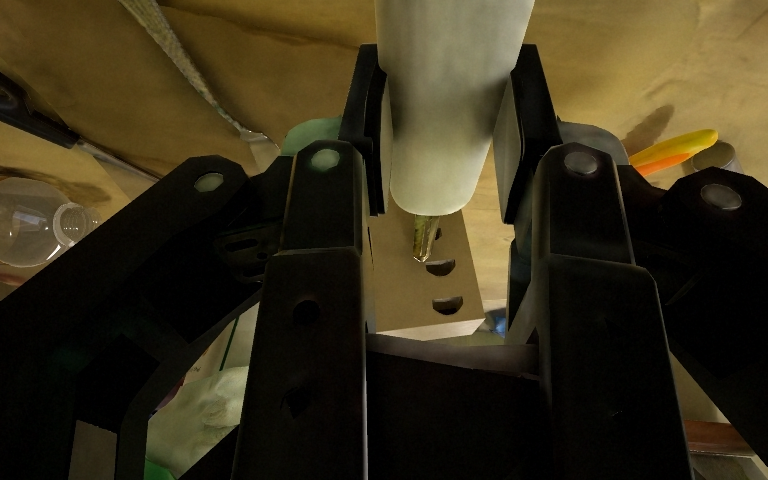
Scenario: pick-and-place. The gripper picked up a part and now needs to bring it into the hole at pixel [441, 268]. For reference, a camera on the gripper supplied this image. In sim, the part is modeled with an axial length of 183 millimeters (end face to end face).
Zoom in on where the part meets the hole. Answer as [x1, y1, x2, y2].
[370, 220, 480, 330]
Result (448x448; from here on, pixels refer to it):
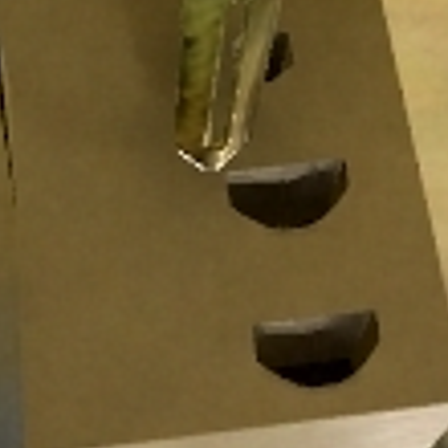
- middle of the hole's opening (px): x=290, y=196

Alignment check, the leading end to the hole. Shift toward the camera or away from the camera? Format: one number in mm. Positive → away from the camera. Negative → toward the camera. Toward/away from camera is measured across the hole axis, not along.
-1.1
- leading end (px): x=212, y=168
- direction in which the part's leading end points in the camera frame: [0.04, 0.39, 0.92]

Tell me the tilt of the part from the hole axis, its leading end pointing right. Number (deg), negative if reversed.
0.1

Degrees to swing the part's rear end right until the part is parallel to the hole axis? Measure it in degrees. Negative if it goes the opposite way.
0.1
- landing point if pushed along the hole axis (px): x=211, y=171
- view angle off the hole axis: 19.9°
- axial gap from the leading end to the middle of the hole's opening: 1.4 mm

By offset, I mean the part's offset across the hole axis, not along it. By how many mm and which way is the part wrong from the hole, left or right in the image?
10.3 mm left
